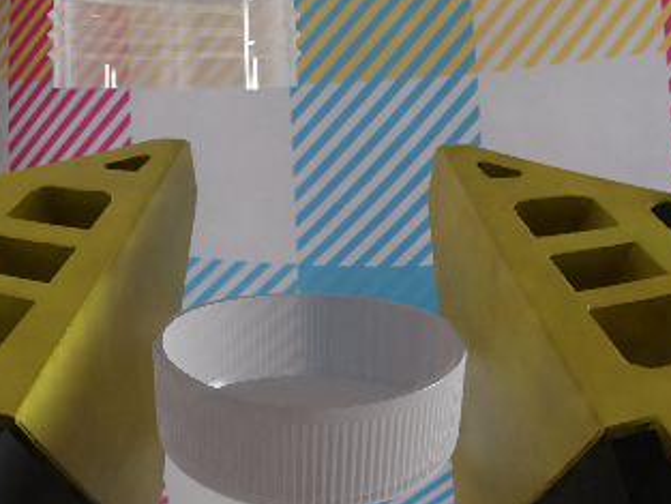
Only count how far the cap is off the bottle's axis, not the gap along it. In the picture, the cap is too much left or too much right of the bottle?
Too much right

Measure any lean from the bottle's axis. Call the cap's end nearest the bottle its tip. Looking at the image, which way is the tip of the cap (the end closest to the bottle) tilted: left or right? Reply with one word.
right

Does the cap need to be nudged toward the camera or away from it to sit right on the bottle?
Away from it
